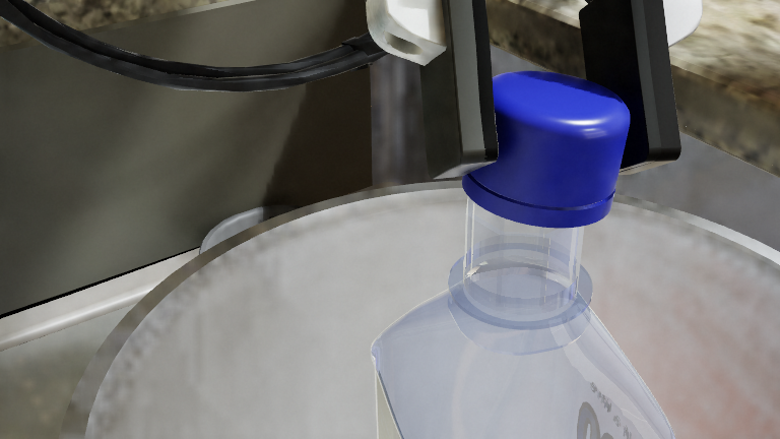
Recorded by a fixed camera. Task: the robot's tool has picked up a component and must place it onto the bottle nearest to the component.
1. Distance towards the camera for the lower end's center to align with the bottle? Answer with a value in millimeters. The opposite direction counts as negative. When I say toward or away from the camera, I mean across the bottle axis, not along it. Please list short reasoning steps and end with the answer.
Lower end at [536, 190], bottle at [525, 204]
Gap along the axis ≈ 2.7 mm
Pushed straight on, it lands at [535, 201]
Its miss has a component of 3.7 px away from the camera
Scale that way ≈ 2.38 px/mm
Offset = 3.7 / 2.38 = 1.6 mm
Answer: 1.6
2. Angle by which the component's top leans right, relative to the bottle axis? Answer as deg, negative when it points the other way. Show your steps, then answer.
Lower end at [536, 190]
20 mm back along its center line: [553, 102]
If it were straight, that would be at [542, 103]
The difference has a component of 11.2 px right
At about 5.07 px/mm, that's 11.2 / 5.07 = 2.2 mm
Its top leans asin(2.2 / 20) = 6° that way, so its lower end points left
Answer: 6
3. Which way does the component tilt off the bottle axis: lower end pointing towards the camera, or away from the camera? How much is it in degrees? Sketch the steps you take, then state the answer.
Lower end at [536, 190]
20 mm back along its center line: [553, 102]
If it were straight, that would be at [542, 103]
The difference has a component of 2.4 px away from the camera
At about 2.06 px/mm, that's 2.4 / 2.06 = 1.2 mm
Its top leans asin(1.2 / 20) = 3° that way, so its lower end points towards the camera
Answer: Towards, 3°
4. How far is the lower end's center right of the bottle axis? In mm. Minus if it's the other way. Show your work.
Lower end at [536, 190], bottle at [525, 204]
Gap along the axis ≈ 2.7 mm
Pushed straight on, it lands at [535, 201]
Its miss has a component of 10.0 px right
Scale that way ≈ 4.78 px/mm
Offset = 10.0 / 4.78 = 2.1 mm
Answer: 2.1
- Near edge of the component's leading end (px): [534, 226]
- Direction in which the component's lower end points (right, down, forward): [-0.10, 0.87, 0.48]
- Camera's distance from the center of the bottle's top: 19.7 cm
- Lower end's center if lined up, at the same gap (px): [525, 193]
